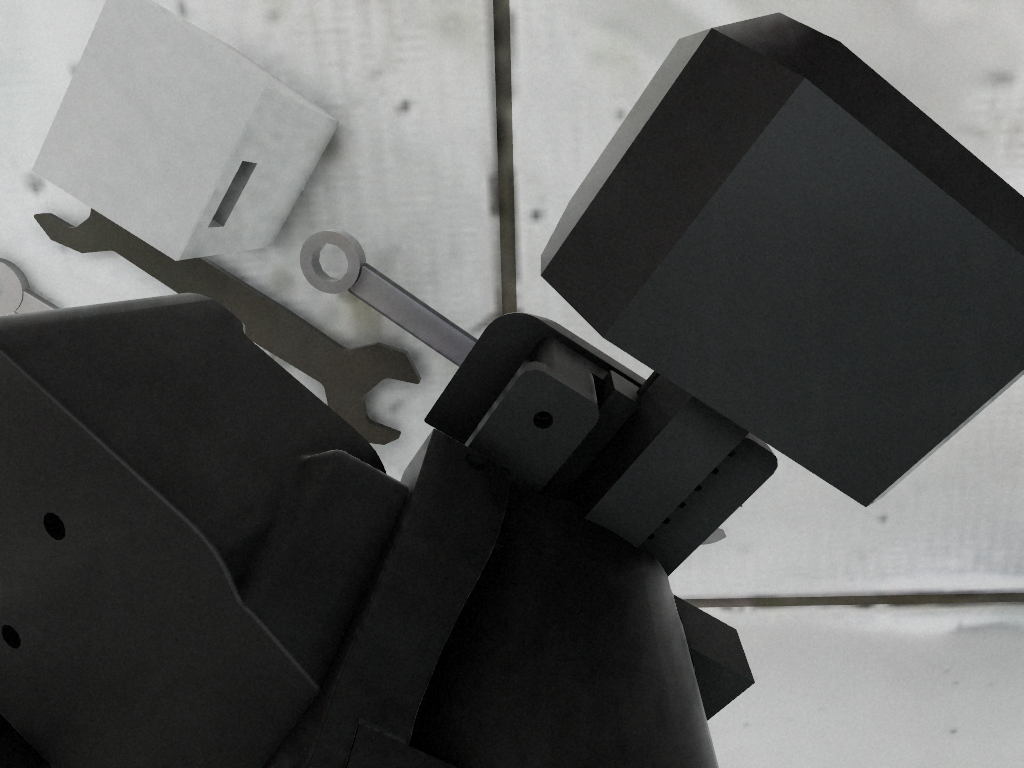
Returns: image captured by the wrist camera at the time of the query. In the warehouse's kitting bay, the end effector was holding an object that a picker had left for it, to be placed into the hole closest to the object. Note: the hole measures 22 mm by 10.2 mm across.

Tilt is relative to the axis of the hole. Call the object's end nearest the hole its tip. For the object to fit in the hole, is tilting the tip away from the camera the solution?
No

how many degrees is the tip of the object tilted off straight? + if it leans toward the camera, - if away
-2.6°

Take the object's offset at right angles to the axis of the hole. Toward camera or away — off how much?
7 mm toward the camera.

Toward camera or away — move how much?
7 mm away from the camera.

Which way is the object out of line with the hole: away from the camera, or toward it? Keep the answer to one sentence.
It is out of line toward the camera.
